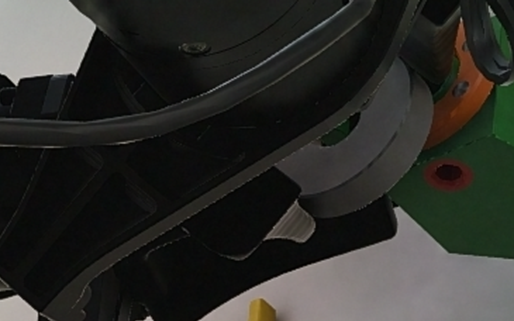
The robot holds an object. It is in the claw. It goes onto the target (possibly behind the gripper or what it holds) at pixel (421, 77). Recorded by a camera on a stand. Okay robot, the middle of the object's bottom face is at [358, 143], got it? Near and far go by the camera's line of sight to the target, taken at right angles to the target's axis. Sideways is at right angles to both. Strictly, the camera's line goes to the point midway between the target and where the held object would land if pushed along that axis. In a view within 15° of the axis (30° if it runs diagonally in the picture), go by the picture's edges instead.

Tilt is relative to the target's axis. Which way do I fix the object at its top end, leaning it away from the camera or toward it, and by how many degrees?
Away from the camera, 2.9°

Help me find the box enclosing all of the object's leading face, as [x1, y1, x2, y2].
[286, 70, 434, 218]

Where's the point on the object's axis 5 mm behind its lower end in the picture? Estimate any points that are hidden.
[347, 133]

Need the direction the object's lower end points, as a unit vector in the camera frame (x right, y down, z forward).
[0.64, 0.52, 0.57]

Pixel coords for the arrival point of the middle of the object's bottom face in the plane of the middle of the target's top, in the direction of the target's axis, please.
[368, 153]

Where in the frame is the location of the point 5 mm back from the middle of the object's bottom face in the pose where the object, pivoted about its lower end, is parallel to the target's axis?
[347, 132]
